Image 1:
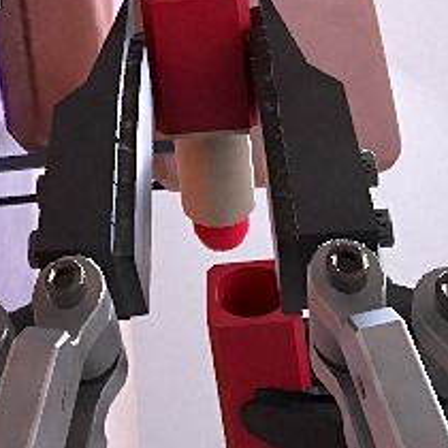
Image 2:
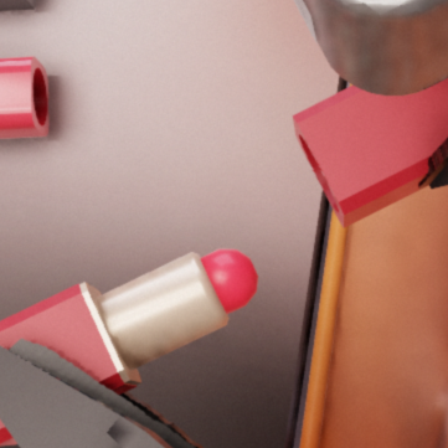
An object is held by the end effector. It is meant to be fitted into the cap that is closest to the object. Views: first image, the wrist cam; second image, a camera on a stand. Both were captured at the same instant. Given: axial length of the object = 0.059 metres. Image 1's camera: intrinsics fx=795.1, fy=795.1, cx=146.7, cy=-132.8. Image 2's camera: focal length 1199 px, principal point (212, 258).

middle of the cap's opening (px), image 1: (251, 290)
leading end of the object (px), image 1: (223, 244)
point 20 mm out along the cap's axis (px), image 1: (240, 210)
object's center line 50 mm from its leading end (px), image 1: (197, 17)
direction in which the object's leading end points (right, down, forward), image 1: [0.12, 0.98, 0.14]
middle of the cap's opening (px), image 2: (318, 173)
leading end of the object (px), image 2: (253, 266)
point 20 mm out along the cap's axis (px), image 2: (223, 221)
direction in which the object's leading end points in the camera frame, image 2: [0.90, -0.43, -0.01]
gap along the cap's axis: 18.8 mm
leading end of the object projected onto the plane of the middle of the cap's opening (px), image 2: (342, 222)
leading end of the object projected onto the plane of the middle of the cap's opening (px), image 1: (235, 323)
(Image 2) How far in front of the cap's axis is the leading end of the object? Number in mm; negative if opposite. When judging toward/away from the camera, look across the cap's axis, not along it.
-2.6
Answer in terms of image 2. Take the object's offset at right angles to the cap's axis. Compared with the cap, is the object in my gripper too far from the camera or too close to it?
It's too far from the camera.
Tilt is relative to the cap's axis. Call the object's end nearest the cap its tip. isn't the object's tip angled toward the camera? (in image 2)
no
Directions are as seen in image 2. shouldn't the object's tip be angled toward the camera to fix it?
yes
